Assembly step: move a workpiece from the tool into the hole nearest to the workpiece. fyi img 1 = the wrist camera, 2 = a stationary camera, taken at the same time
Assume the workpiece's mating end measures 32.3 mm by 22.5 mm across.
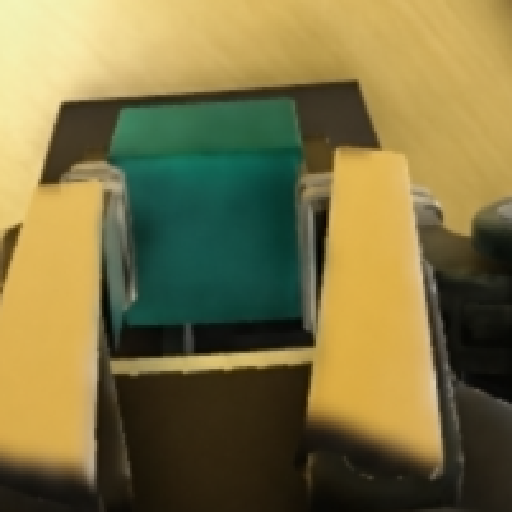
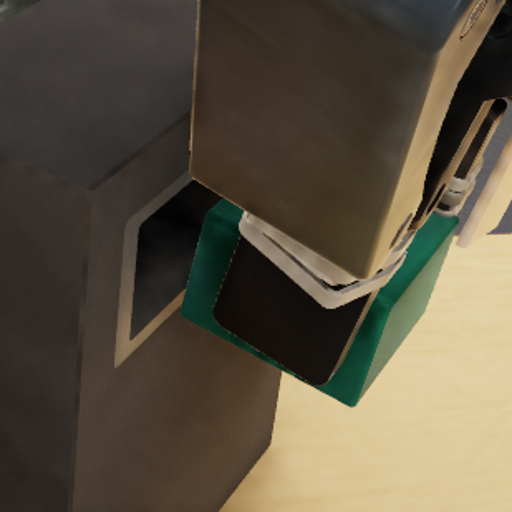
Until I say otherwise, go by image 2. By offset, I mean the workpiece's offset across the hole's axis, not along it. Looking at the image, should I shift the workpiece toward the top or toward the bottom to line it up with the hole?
Shift it toward the bottom of the image.

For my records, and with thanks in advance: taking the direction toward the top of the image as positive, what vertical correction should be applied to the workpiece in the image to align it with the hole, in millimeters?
-5.3 mm

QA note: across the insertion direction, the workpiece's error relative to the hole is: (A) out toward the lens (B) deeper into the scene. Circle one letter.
B

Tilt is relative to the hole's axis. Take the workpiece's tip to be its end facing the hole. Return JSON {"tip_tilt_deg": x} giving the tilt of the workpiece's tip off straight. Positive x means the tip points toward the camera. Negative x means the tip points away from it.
{"tip_tilt_deg": 4.1}

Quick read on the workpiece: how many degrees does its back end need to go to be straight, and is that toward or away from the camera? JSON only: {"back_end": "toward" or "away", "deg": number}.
{"back_end": "toward", "deg": 4.1}

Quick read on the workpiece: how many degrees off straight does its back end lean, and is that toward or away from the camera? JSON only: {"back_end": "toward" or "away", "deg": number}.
{"back_end": "away", "deg": 4.1}

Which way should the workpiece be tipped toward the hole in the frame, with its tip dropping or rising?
dropping
